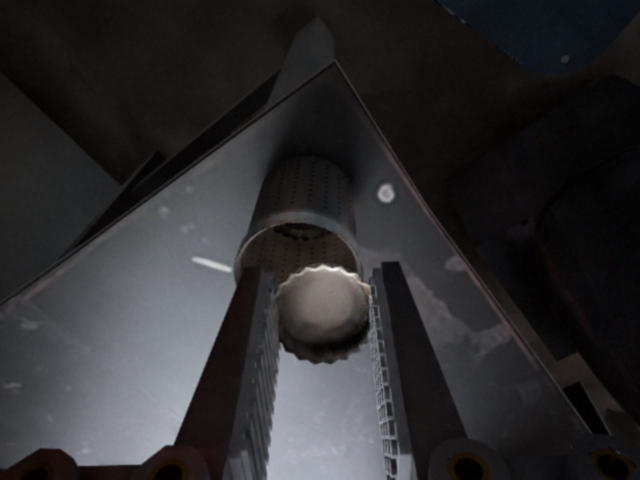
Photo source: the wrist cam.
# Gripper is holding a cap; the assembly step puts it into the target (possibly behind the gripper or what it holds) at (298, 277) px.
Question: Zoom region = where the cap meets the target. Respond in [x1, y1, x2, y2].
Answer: [210, 110, 500, 400]
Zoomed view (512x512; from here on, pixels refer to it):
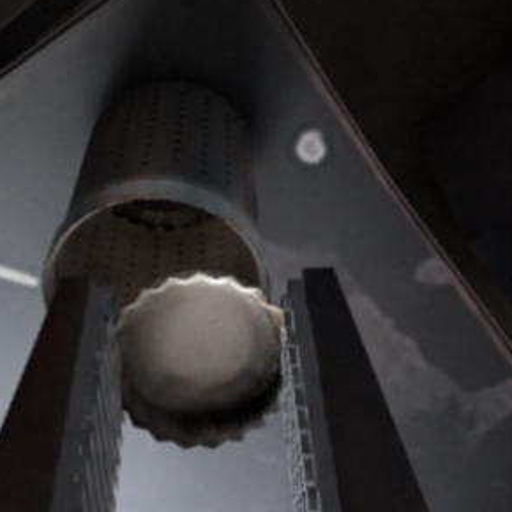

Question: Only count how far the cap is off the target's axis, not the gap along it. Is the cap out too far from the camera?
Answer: No

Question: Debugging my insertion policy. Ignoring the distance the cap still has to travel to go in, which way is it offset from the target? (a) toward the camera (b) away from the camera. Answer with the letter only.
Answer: a

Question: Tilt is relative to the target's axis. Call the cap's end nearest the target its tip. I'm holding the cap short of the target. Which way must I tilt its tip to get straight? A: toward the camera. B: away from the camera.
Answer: A

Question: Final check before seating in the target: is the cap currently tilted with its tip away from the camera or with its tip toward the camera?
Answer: It is tilted with its tip 8.4° away from the camera.

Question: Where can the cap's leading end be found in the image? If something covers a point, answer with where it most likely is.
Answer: [200, 344]

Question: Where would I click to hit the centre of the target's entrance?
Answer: [155, 296]

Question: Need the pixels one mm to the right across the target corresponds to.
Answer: 6.1

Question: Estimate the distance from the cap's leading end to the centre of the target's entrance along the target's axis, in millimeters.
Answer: 14.5 mm

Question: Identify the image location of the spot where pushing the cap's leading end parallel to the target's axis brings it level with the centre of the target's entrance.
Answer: [202, 289]

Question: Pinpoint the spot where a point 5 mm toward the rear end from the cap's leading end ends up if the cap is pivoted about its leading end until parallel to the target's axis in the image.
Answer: [200, 365]
